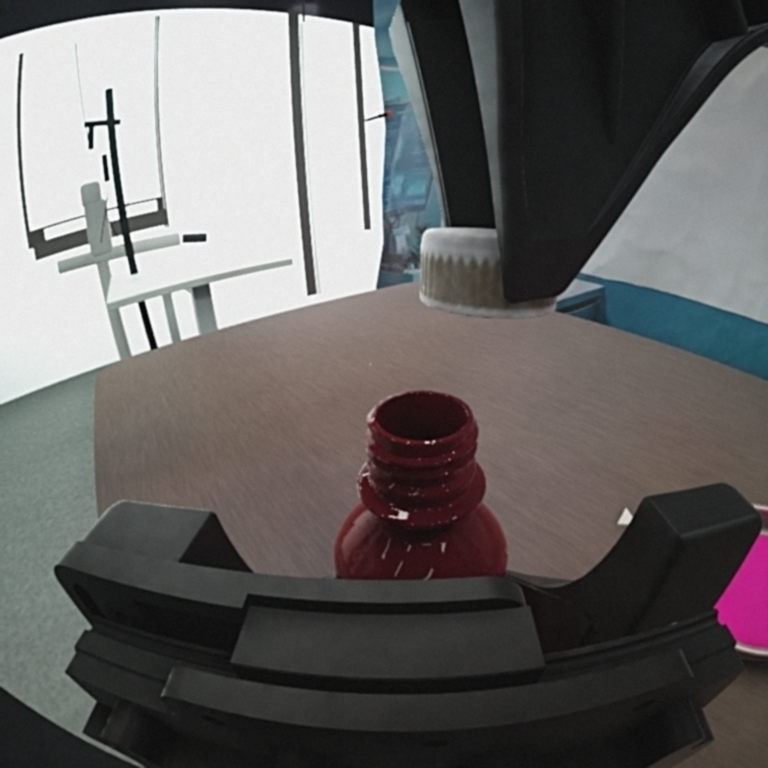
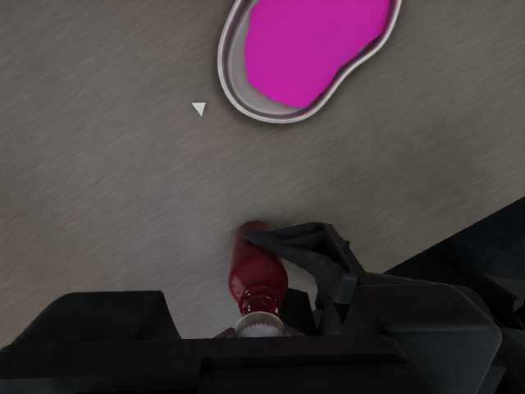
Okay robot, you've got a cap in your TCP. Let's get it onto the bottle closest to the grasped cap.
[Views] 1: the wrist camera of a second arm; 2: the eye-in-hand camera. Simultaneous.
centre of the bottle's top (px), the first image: [422, 413]
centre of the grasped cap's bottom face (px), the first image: [488, 300]
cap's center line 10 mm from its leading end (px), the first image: [490, 255]
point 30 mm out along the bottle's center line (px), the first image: [420, 285]
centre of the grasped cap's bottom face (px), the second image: [259, 333]
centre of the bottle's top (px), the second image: [261, 323]
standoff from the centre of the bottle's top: 25.4 mm
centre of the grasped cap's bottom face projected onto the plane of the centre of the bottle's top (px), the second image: [257, 304]
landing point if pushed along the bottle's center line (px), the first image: [482, 401]
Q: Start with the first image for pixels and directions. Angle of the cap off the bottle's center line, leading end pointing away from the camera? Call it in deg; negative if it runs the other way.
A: -1.3
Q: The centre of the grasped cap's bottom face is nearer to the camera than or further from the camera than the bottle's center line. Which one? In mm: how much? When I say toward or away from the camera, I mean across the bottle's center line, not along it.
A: 7.1 mm further
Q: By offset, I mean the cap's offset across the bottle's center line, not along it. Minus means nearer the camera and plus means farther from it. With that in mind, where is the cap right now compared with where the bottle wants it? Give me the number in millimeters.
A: +7.1 mm
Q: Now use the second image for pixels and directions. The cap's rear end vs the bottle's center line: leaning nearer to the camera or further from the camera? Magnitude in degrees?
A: 1.8 degrees nearer
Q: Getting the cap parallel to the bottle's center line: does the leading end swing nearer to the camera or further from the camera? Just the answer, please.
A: nearer
